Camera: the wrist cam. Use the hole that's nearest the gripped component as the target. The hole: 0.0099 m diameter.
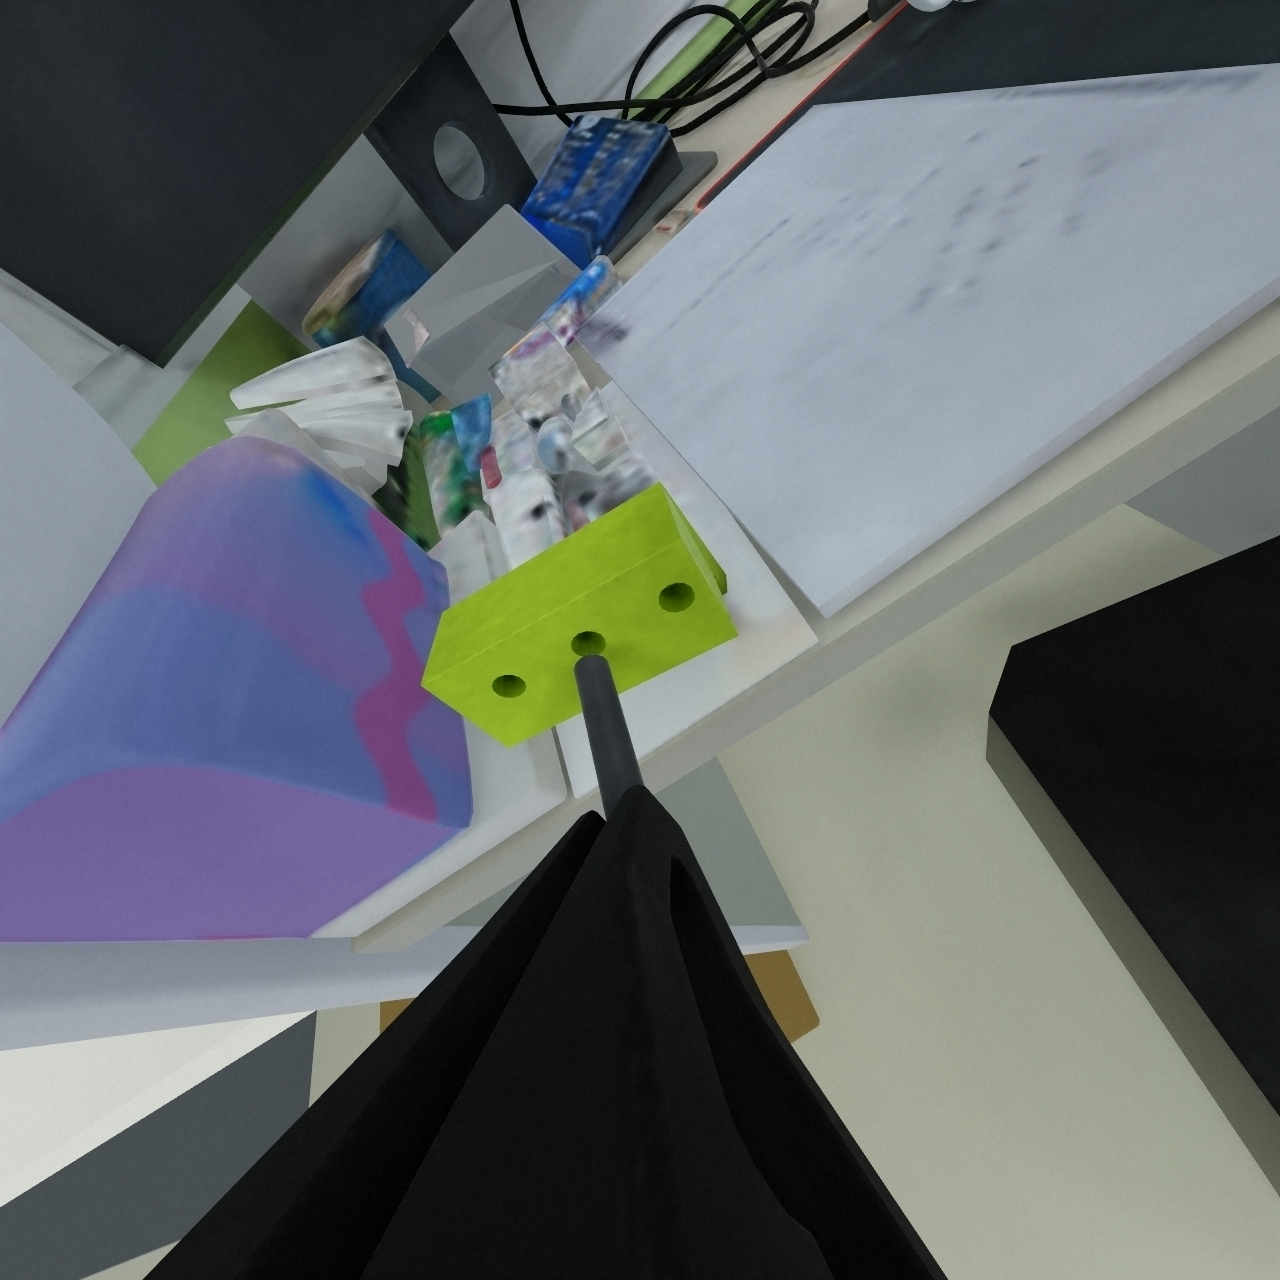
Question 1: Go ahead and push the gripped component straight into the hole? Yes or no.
No. Swing the gripped component's rear end 8 degrees left and 2 degrees toward the camera, pivoting on its leading end. Shift the gripped component 4.5 mm away from the camera. Then slide it straight in.
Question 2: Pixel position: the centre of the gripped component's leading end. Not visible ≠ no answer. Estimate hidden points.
(590, 665)
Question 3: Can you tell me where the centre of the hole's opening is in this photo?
(588, 644)
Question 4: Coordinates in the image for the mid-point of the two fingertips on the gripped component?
(630, 820)
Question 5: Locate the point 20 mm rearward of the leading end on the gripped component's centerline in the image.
(606, 728)
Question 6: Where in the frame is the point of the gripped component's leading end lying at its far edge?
(591, 677)
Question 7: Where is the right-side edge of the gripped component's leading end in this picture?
(608, 662)
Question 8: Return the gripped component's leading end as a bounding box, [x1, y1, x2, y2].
[573, 652, 608, 677]
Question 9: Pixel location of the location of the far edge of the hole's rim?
(589, 657)
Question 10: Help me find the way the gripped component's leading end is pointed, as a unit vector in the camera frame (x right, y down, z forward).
[-0.25, -0.67, 0.70]
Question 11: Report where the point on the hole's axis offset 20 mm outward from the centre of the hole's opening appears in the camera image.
(591, 697)
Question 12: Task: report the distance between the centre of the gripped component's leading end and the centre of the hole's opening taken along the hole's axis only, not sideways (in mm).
13.2 mm
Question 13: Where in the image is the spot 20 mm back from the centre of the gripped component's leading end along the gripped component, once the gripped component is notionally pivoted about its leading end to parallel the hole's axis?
(594, 727)
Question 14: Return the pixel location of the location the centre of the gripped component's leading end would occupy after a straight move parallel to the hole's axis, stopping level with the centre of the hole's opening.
(588, 632)
